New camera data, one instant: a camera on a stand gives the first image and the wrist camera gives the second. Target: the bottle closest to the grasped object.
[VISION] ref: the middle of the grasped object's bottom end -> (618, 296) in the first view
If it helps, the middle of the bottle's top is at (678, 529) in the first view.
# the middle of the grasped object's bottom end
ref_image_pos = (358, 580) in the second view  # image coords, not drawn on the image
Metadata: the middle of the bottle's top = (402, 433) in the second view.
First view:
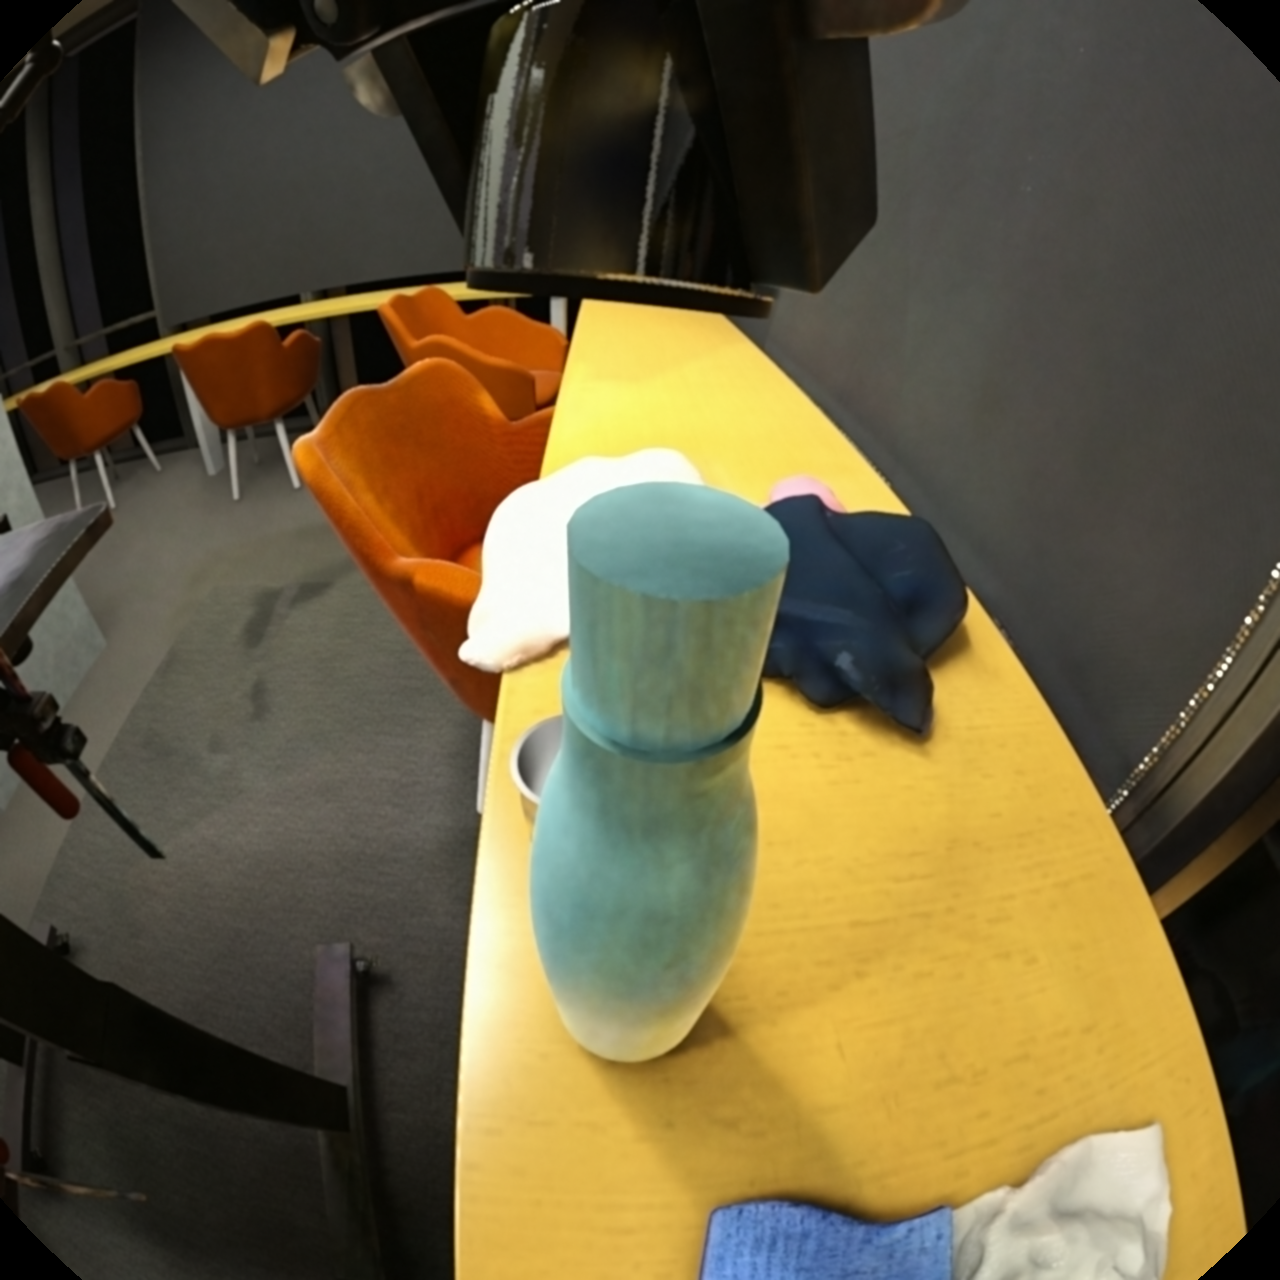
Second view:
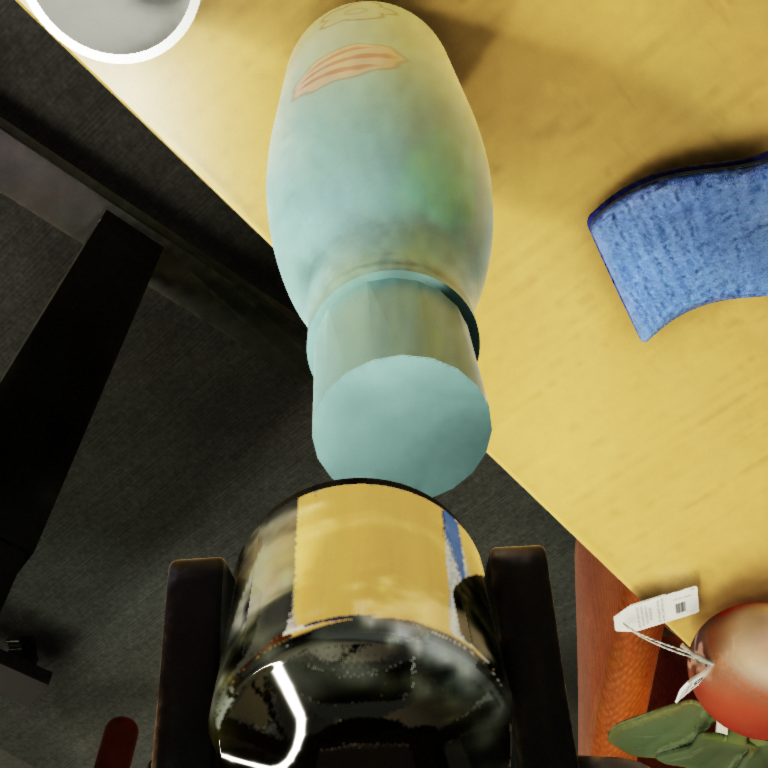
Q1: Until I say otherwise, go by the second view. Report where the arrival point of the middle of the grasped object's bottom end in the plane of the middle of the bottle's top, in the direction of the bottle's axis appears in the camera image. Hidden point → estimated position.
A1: (356, 456)
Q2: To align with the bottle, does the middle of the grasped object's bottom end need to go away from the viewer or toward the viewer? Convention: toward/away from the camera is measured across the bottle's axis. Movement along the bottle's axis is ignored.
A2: Toward
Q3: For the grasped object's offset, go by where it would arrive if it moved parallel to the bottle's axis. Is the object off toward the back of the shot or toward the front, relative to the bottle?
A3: Toward the back
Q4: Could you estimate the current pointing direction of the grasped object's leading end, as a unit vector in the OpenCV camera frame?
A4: [-0.06, -0.42, 0.90]
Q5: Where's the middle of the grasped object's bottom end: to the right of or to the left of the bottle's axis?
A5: Left
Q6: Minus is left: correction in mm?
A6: 8.5 mm
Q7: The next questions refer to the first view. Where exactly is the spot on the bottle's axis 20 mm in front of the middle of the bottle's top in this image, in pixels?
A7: (691, 394)
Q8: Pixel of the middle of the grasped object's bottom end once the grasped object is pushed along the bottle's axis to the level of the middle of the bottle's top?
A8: (612, 521)
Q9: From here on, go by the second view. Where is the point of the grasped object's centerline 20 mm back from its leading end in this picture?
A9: (363, 674)
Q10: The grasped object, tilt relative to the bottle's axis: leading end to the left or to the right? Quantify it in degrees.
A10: 1° left
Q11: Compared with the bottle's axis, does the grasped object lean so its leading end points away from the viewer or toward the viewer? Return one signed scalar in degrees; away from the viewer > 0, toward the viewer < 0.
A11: 6
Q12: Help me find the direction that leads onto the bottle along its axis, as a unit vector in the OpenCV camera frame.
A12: [-0.04, -0.52, 0.85]
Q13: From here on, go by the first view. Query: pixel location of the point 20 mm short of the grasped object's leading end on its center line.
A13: (639, 140)
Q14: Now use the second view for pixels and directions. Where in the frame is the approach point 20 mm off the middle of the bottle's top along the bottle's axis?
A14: (409, 504)
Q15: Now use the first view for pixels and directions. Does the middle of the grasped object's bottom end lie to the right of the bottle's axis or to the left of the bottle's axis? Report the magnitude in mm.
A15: 9.5 mm left
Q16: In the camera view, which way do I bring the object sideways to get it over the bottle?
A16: To the right
